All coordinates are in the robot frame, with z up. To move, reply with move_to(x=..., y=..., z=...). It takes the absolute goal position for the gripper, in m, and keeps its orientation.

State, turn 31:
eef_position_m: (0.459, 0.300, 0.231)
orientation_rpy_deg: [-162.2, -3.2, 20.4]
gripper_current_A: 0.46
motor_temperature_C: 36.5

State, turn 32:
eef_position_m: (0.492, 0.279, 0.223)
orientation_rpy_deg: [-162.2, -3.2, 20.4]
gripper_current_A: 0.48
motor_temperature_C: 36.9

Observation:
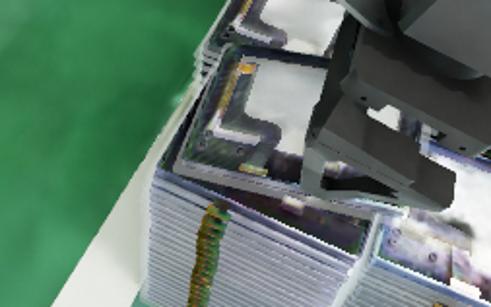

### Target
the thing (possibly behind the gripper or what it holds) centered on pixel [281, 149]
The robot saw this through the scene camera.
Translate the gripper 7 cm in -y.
move_to(x=0.492, y=0.209, z=0.223)
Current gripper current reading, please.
0.48 A
